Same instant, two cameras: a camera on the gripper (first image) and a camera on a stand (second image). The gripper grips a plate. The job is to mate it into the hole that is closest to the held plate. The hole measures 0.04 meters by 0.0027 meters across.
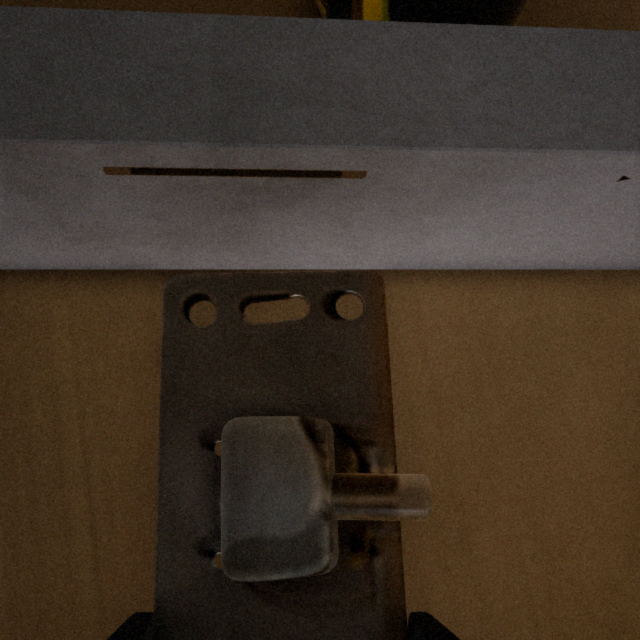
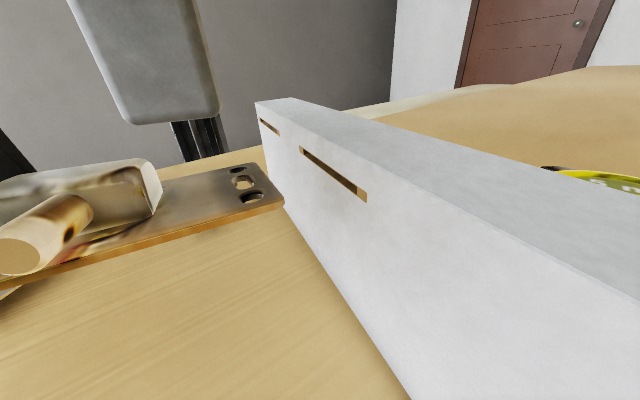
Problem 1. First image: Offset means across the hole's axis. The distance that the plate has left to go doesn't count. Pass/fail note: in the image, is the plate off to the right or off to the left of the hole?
Off to the right
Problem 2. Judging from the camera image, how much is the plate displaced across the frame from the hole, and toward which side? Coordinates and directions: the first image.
6 mm toward the right
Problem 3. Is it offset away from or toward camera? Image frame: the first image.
Toward
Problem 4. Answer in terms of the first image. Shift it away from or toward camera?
Away
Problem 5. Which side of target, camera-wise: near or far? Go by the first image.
Near.
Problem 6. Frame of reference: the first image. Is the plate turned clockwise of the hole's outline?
No.
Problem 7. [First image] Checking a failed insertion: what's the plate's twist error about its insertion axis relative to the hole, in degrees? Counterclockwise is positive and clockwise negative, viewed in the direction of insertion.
6°
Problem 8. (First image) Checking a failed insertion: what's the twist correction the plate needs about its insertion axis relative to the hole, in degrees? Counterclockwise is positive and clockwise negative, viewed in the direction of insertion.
-6°
